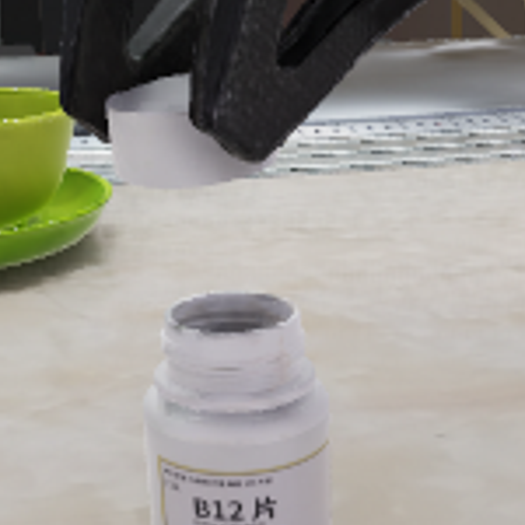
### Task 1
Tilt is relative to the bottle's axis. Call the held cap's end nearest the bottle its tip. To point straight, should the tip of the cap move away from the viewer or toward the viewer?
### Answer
toward
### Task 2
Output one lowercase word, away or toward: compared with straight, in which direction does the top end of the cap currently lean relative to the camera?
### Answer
toward
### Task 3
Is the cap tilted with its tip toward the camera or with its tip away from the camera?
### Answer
It's tilted 5° with its tip away from the camera.
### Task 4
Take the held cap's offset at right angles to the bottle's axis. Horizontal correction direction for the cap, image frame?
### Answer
right
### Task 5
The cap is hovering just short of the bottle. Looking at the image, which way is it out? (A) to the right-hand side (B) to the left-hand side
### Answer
B
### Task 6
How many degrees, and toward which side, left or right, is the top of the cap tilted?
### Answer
5 degrees, left
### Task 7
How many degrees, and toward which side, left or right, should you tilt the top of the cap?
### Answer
5 degrees, right
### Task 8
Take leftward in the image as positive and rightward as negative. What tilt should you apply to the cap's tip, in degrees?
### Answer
5°
